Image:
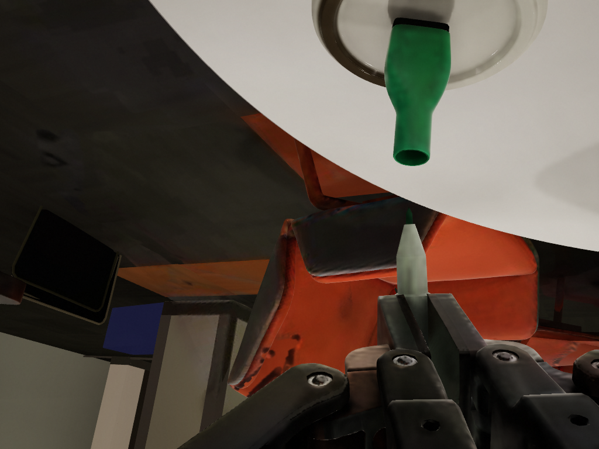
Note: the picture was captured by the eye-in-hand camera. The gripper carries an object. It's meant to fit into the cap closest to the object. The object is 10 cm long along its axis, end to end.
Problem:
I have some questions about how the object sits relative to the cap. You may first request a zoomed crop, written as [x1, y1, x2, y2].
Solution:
[320, 120, 500, 300]
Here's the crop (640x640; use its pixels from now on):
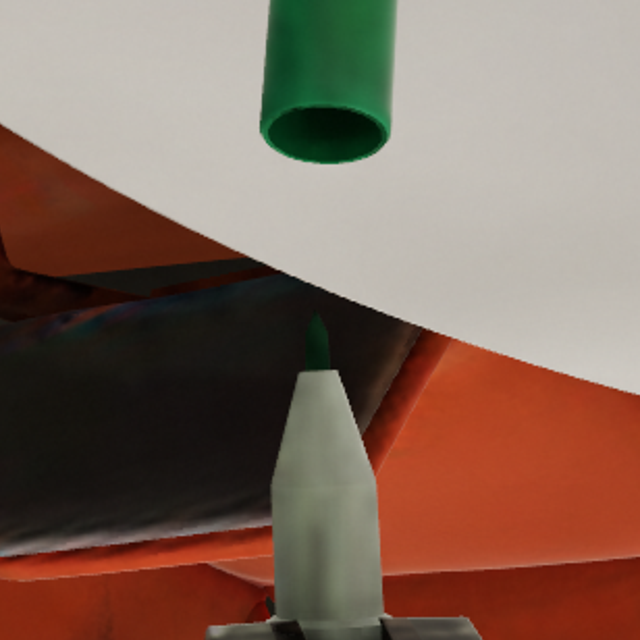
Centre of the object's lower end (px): [315, 308]
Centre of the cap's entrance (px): [324, 135]
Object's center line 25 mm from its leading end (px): [329, 620]
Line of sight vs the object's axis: 89 deg
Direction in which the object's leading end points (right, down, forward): [-0.05, -1.00, 0.00]
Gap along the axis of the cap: 16 mm
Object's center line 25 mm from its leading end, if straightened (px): [295, 609]
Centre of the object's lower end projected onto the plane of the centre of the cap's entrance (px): [326, 132]
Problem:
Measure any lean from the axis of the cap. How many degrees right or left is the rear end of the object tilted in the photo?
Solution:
6° right.
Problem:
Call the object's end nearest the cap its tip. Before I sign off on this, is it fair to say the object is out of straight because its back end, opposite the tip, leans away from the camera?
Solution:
Yes
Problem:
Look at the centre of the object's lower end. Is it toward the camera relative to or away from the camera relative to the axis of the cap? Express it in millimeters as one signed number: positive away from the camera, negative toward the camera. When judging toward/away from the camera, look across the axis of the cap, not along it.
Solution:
0
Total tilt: 24 deg
